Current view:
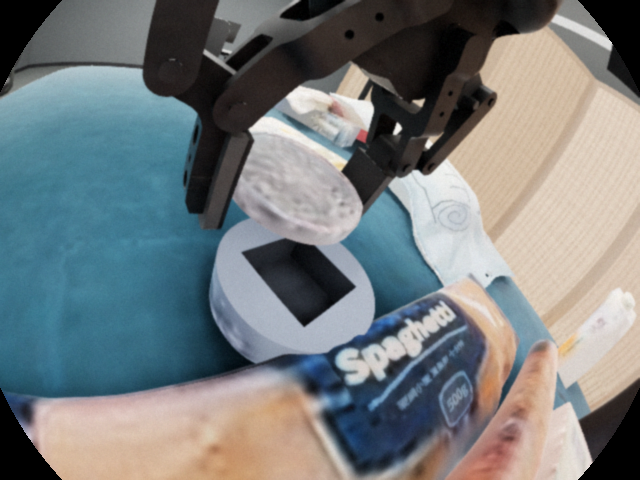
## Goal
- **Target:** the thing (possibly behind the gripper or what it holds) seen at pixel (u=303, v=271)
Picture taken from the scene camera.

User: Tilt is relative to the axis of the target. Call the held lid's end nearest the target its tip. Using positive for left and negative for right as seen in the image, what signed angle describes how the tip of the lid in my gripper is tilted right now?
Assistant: 6.1°

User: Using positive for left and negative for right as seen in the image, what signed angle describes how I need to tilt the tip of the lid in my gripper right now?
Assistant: -6.1°

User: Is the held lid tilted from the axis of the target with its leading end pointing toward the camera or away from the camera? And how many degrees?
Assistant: 4.9° away

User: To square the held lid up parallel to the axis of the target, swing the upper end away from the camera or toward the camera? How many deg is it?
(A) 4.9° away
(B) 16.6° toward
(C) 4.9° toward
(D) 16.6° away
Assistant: A

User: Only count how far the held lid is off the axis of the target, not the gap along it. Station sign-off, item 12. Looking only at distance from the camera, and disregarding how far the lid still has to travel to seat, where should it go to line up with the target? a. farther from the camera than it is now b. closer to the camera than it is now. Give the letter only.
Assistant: b

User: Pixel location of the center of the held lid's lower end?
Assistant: (293, 185)

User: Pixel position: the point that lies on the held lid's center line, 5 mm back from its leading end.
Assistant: (298, 176)

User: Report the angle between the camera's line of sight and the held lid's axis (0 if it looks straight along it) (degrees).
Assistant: 59.5

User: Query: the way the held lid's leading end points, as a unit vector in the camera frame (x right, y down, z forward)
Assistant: [-0.52, 0.61, 0.60]

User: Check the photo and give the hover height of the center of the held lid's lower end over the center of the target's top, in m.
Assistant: 0.0129

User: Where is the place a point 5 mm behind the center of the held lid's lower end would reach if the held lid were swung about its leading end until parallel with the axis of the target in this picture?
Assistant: (297, 175)

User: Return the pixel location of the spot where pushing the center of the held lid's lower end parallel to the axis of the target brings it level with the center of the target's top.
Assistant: (281, 210)
